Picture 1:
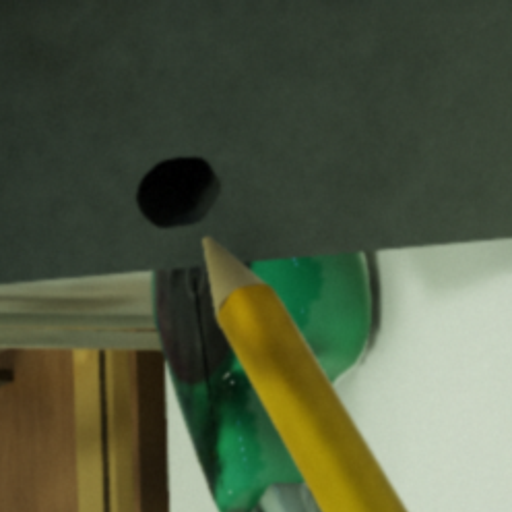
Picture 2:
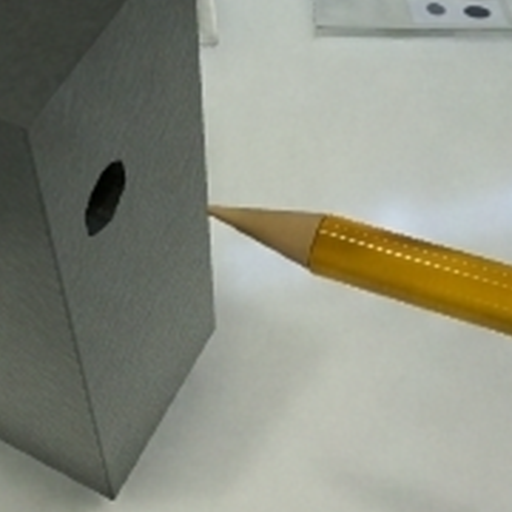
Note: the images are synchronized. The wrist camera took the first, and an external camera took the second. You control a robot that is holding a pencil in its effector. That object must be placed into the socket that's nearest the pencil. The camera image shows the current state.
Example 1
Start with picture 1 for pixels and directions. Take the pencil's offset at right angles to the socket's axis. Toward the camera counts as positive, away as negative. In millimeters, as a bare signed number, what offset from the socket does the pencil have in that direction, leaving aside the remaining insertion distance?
3

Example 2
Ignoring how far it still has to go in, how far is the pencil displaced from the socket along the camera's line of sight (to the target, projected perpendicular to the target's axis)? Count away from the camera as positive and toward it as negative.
-3 mm

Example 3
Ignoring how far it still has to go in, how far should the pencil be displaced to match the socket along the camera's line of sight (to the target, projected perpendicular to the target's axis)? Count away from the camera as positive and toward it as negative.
+3 mm

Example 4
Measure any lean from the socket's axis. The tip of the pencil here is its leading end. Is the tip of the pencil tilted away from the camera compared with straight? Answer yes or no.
yes

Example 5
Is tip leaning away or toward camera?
away

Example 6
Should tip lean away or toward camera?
toward
